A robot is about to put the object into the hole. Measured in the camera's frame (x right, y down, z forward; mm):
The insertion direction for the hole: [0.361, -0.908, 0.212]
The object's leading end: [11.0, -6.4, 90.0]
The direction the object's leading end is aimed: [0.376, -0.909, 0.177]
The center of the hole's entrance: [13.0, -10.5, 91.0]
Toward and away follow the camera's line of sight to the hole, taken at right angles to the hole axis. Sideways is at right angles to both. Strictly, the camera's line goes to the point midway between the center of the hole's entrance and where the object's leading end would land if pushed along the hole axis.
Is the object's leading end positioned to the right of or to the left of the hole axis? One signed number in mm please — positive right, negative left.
-0.3
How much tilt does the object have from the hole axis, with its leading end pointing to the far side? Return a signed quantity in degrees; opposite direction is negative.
-2
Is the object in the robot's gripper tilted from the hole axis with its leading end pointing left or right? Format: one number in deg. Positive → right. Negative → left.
1
